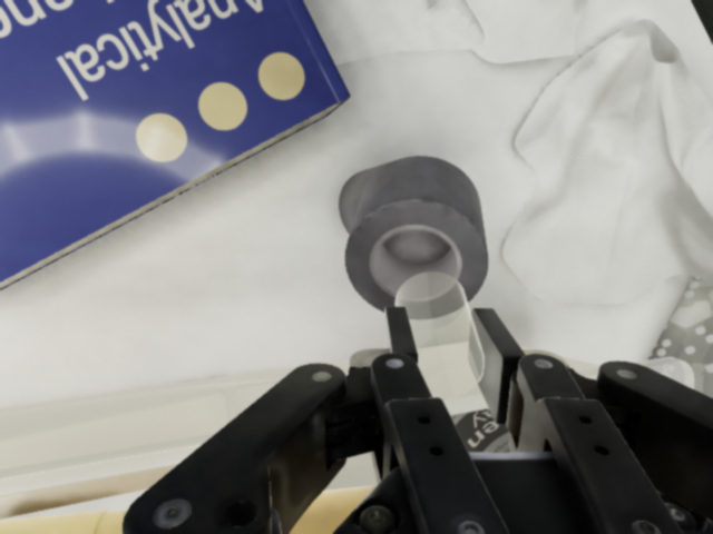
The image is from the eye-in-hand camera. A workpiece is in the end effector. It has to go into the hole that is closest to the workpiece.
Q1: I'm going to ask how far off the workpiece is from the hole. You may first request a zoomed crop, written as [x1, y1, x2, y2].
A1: [290, 160, 550, 420]
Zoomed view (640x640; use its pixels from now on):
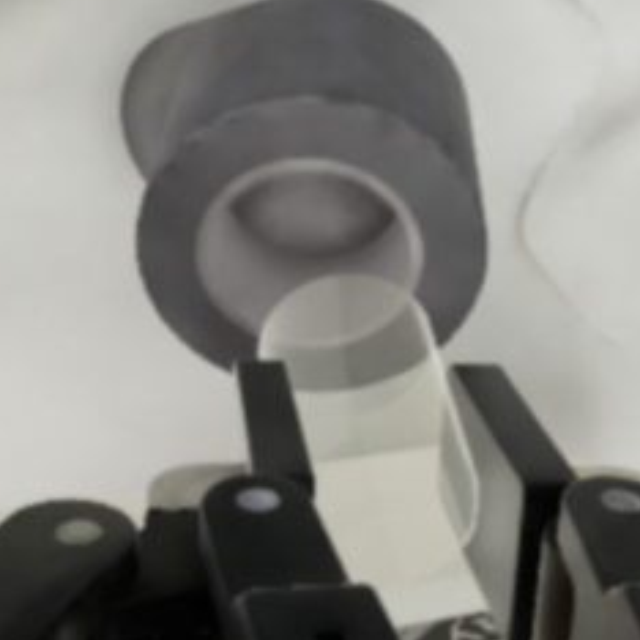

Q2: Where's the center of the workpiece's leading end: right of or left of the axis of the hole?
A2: right

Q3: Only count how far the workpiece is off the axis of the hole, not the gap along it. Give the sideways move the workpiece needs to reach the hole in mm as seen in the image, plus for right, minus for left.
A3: -6.3 mm

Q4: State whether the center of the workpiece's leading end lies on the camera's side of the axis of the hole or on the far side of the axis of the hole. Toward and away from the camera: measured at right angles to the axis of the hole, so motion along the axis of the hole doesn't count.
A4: far side

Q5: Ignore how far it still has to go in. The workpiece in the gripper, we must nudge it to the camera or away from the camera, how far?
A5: To the camera, 13.8 mm.

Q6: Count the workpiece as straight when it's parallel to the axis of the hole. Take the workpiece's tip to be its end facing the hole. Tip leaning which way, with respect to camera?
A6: Away from the camera.

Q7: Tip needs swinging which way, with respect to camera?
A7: Toward the camera.
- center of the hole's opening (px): [307, 258]
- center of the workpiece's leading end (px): [344, 347]
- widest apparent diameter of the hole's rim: 204 px
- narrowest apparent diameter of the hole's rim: 170 px
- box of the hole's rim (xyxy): [207, 169, 410, 339]
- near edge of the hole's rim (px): [311, 168]
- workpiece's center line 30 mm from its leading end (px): [374, 475]
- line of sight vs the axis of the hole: 33°
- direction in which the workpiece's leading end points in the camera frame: [0.00, -0.50, 0.86]
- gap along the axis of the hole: 3.4 mm
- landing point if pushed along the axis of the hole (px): [345, 334]
